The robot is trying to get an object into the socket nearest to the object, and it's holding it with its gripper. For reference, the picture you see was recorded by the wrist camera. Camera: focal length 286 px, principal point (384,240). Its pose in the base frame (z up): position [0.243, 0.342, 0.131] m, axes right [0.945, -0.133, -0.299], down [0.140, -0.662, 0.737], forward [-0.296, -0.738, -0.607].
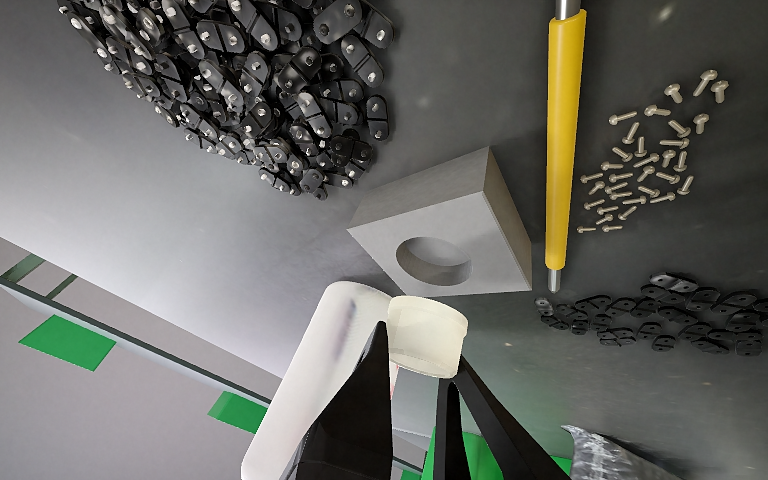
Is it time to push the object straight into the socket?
Not yet. Tilt the object's back end 7° towards the camera, pivoting on its leading end. Move the object 3.5 mm left and 2.2 mm towards the camera. Then push it straight in.
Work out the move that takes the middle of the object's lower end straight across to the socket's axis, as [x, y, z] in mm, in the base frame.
[-3.2, 2.6, 0.0]
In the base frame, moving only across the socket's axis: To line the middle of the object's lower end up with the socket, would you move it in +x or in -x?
-x
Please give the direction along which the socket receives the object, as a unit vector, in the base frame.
[0.00, 0.00, -1.00]
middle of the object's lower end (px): (428,312)
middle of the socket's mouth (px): (432,263)
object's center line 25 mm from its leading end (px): (417,364)
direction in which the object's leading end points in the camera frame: [0.28, -0.81, 0.52]
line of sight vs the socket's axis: 54°
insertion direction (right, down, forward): [0.30, -0.74, 0.61]
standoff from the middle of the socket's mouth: 29.1 mm
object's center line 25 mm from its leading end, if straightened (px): (416,362)
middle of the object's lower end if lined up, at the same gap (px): (421,309)
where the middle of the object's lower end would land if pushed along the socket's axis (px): (438,267)
